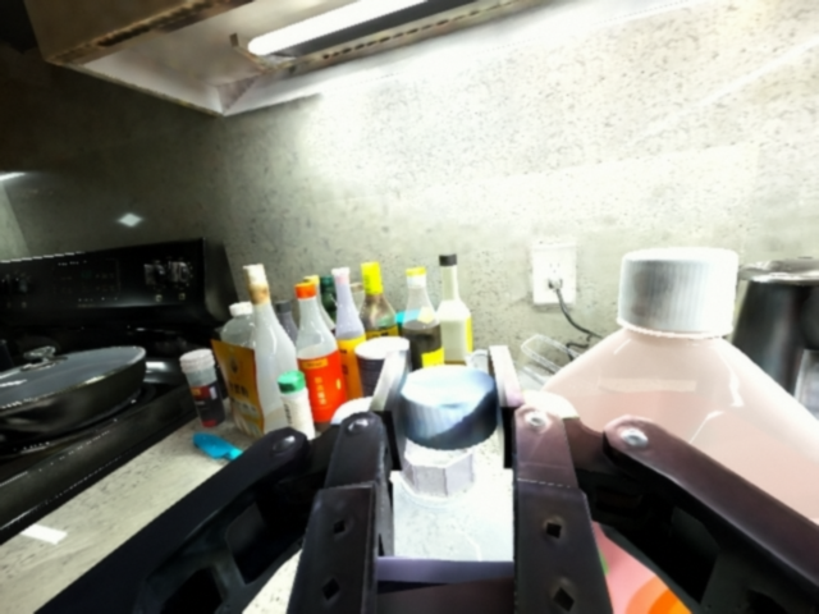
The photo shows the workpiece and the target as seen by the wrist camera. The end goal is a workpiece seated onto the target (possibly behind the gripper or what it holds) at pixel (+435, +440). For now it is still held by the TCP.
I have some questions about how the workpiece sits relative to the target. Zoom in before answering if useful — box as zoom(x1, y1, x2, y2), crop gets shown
zoom(340, 360, 550, 570)
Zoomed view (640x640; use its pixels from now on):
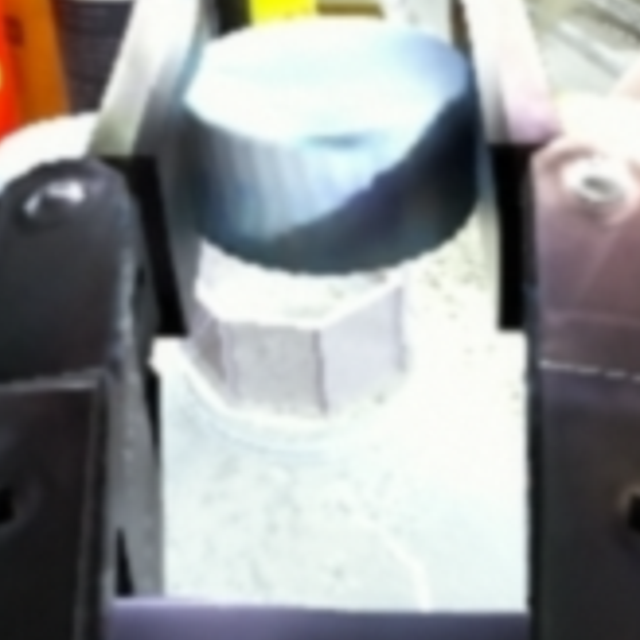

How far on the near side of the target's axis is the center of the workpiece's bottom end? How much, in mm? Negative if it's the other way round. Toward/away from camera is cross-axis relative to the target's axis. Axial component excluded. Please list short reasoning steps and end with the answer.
Bottom at (328, 187), target at (290, 245)
Gap along the axis ≈ 6.9 mm
Pushed straight on, it lands at (332, 241)
Its miss has a component of 1.5 px to the far side
Scale that way ≈ 5.67 px/mm
Offset = 1.5 / 5.67 = 0.3 mm
Final answer: -0.3

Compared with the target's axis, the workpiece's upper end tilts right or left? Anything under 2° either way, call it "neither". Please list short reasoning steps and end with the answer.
Bottom at (328, 187)
10 mm back along its center line: (321, 104)
If it were straight, that would be at (321, 106)
The difference has a component of 0.9 px right
At about 9.25 px/mm, that's 0.9 / 9.25 = 0.1 mm
Its upper end leans asin(0.1 / 10) = 1° that way, so its bottom points left
Final answer: neither

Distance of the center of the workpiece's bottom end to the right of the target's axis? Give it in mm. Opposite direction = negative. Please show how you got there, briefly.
Bottom at (328, 187), target at (290, 245)
Gap along the axis ≈ 6.9 mm
Pushed straight on, it lands at (332, 241)
Its miss has a component of 42.5 px right
Scale that way ≈ 8.92 px/mm
Offset = 42.5 / 8.92 = 4.8 mm
Final answer: 4.8

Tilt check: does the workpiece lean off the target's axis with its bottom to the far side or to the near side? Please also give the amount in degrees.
Near side, 3°

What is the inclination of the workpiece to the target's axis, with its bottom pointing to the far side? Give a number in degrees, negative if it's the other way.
-3
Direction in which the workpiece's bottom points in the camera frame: [0.09, 0.98, 0.19]
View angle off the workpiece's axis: 59°
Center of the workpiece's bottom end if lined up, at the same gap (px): (285, 191)
